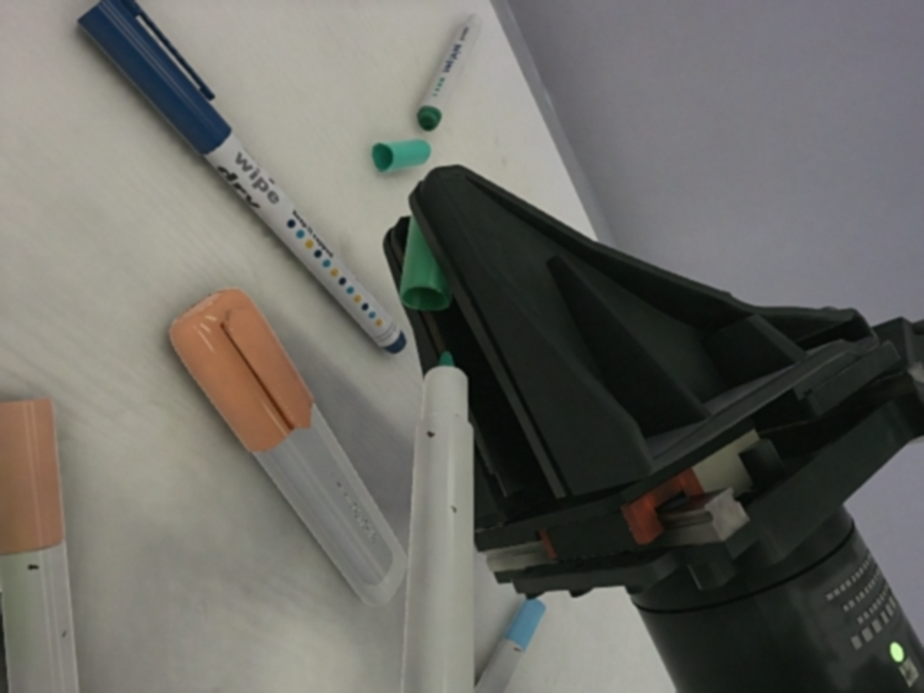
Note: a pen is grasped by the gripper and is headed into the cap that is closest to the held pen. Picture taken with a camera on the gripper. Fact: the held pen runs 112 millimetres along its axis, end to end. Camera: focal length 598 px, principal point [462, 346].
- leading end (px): [446, 352]
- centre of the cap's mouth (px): [424, 298]
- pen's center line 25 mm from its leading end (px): [443, 456]
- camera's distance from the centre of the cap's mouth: 13.9 cm
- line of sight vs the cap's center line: 59 degrees
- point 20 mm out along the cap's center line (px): [414, 377]
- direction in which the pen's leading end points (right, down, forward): [0.01, -0.83, 0.56]
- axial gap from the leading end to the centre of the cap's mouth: 12.3 mm
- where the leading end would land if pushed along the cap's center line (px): [451, 305]
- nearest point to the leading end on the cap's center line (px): [418, 346]

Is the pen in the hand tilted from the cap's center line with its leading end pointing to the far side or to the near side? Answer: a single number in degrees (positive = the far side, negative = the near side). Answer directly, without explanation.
7

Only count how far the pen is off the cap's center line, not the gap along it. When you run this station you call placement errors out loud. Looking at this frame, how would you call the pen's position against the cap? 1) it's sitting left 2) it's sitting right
2

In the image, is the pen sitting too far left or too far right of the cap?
Right

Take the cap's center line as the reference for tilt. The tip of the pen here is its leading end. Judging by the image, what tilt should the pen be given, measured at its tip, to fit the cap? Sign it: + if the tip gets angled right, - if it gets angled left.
3°
